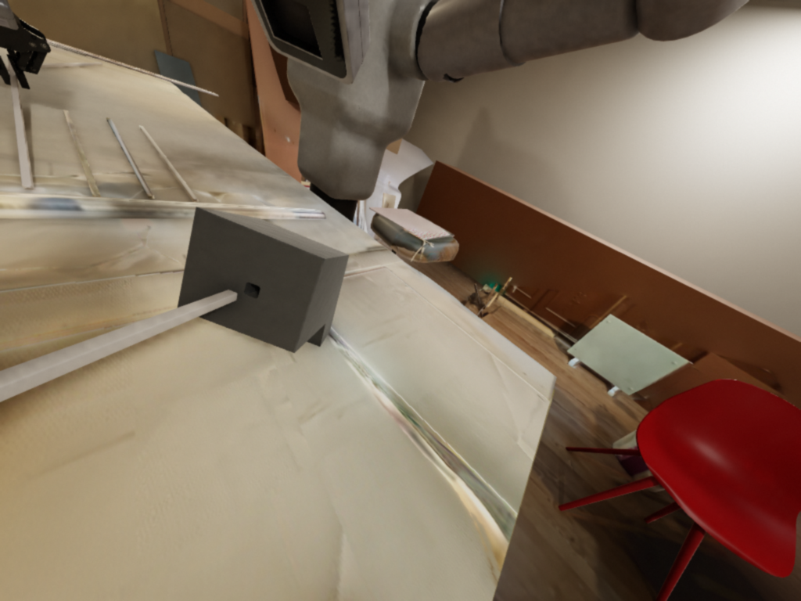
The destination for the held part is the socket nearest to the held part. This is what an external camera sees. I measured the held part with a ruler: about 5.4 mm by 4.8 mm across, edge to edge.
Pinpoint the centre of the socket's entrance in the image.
(252, 290)

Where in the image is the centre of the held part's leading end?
(231, 295)

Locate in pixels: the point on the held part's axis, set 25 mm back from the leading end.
(188, 312)

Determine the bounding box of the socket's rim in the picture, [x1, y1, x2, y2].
[243, 281, 260, 299]

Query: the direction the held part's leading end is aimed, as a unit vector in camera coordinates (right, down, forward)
[0.05, -0.31, 0.95]

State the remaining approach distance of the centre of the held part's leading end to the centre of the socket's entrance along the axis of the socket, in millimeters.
3 mm

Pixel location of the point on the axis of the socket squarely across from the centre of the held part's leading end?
(248, 291)

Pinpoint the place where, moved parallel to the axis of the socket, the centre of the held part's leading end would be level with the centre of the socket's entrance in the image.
(235, 294)

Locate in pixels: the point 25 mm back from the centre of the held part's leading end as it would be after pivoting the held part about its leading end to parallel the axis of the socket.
(188, 307)

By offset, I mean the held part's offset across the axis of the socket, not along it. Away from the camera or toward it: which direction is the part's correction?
Toward the camera.

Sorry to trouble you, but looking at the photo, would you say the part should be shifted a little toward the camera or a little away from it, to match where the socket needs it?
toward

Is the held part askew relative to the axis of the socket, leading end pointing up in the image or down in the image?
up

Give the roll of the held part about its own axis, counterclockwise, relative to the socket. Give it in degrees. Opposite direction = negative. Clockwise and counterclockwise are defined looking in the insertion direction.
0

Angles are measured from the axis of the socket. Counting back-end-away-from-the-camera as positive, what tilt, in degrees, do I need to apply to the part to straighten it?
-3 degrees
